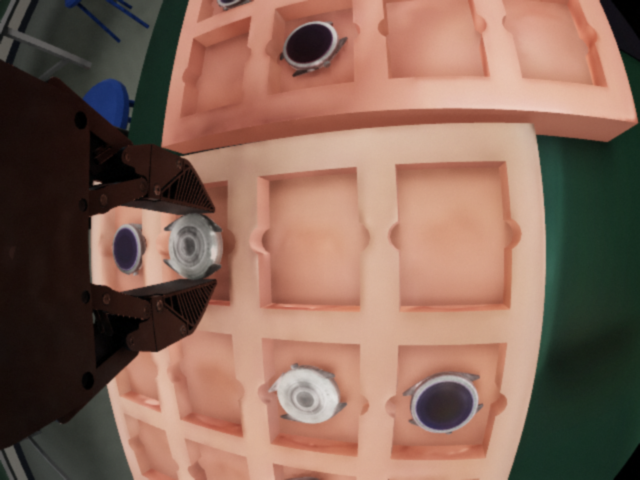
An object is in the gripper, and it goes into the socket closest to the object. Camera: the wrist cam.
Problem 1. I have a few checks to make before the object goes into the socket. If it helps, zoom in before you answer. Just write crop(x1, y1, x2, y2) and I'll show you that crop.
crop(70, 90, 340, 360)
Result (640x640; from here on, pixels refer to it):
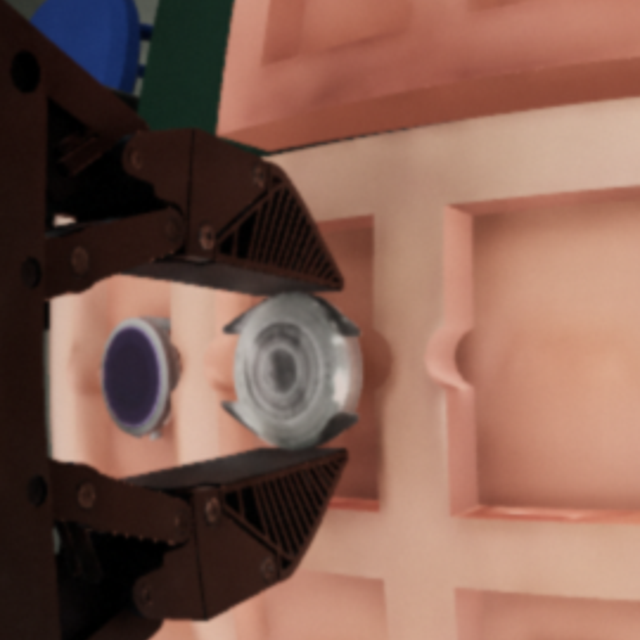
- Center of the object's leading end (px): (304, 370)
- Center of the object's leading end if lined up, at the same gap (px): (282, 366)
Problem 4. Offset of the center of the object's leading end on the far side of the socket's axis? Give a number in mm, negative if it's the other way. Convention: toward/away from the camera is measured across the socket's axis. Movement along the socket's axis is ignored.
-8.0
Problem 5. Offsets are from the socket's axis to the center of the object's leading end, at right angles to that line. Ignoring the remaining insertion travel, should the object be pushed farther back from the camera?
Yes.
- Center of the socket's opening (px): (289, 365)
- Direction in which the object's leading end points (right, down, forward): [0.30, 0.00, 0.95]
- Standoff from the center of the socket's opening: 3.0 mm
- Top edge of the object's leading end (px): (303, 294)
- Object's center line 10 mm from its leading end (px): (280, 371)
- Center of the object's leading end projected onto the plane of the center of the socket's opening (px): (311, 370)
